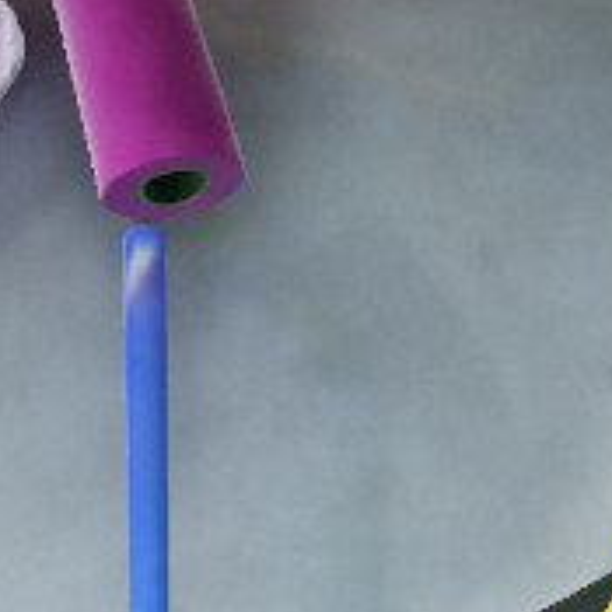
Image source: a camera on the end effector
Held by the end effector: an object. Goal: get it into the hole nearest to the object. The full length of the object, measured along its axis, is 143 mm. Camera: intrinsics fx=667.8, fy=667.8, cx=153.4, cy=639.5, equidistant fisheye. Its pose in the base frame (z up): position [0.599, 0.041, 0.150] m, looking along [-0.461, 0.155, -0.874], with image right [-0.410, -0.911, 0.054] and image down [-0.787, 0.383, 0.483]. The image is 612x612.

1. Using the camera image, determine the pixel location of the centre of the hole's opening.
[174, 188]
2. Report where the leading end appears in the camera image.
[145, 225]
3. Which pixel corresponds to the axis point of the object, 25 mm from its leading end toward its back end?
[147, 402]
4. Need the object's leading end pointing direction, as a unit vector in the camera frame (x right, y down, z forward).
[-0.01, -0.94, -0.35]
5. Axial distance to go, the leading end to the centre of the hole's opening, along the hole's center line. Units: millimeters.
6.7 mm
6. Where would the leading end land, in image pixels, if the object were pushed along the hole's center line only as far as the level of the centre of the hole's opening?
[135, 184]
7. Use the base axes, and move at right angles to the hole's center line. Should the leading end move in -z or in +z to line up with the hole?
-z
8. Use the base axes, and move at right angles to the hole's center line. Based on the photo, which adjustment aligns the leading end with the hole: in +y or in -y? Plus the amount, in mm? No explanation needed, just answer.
5.1 mm -y
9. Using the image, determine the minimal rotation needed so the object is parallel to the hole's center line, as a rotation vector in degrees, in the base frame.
[5, 7, 11]
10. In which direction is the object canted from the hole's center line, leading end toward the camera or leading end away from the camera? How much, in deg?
7.4° toward
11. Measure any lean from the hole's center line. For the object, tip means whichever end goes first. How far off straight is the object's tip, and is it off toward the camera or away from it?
7.4°, toward the camera
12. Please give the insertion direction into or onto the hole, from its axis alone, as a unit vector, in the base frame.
[0.93, -0.22, -0.29]
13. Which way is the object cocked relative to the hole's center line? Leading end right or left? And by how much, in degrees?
11.8° right
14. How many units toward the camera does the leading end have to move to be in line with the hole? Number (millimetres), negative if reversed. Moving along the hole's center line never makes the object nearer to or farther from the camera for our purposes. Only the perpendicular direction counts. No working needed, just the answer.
-4.1
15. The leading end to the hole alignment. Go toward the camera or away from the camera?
away
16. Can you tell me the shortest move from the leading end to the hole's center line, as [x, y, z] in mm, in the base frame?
[-2.2, -5.1, -3.4]
